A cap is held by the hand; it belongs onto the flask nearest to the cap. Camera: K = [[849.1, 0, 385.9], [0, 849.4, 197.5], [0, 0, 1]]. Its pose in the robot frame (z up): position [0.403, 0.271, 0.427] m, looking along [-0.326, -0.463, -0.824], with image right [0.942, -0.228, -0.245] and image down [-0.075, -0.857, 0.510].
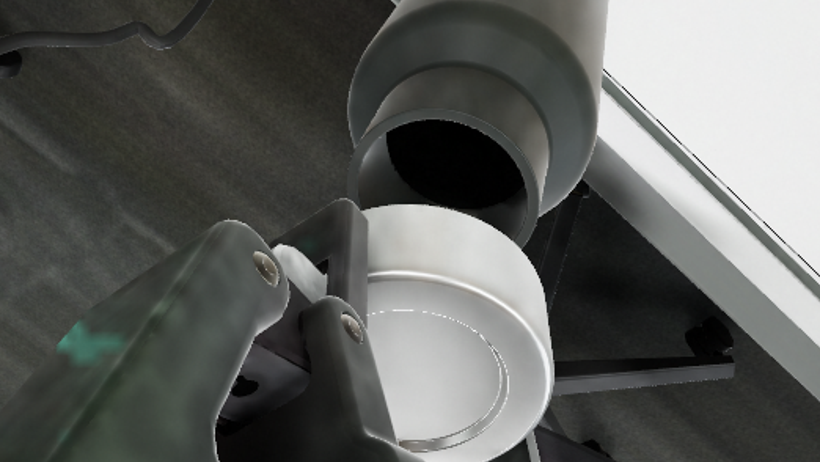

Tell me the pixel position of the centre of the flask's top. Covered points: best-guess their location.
(440, 198)

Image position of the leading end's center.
(412, 310)

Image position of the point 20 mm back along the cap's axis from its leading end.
(408, 378)

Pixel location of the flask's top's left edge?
(348, 164)

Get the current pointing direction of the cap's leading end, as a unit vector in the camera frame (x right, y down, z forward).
[0.07, -0.56, 0.83]

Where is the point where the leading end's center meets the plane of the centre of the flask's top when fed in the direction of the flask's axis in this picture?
(444, 221)

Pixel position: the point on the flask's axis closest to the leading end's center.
(408, 284)

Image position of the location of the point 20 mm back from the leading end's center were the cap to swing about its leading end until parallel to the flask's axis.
(390, 374)

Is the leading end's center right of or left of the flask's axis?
right

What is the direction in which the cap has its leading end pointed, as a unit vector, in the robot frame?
[-0.16, 0.08, -0.98]

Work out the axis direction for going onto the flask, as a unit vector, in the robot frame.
[0.00, 0.00, -1.00]

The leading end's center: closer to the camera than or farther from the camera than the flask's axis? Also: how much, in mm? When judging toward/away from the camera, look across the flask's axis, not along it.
farther, 6.3 mm

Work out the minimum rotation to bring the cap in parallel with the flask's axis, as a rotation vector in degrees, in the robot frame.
[-5, -9, 0]

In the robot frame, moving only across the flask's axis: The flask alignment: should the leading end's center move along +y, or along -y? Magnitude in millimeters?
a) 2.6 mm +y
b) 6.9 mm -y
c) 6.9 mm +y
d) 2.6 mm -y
c

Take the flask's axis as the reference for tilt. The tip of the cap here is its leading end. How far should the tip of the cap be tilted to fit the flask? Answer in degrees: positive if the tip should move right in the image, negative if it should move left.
+10°
